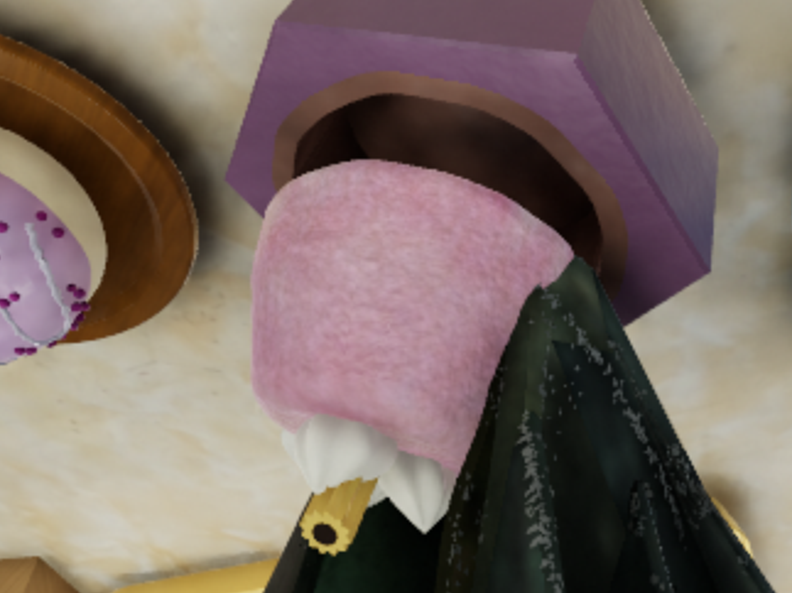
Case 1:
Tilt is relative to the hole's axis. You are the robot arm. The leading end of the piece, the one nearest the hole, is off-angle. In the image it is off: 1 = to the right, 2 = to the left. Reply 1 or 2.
2
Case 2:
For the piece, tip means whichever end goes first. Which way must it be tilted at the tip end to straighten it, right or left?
right
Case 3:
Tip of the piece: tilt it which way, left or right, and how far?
6.7° to the right
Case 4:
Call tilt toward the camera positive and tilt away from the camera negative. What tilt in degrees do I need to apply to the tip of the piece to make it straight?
-8.4°
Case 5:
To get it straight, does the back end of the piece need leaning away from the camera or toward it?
Toward the camera
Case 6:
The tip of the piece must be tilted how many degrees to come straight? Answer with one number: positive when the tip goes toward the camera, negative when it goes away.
-8.4°
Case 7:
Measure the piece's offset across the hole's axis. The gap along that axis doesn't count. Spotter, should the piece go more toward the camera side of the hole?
No
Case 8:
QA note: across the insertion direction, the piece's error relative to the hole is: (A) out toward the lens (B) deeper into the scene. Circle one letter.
A
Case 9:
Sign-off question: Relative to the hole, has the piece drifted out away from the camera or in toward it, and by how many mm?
In toward the camera, 3 mm
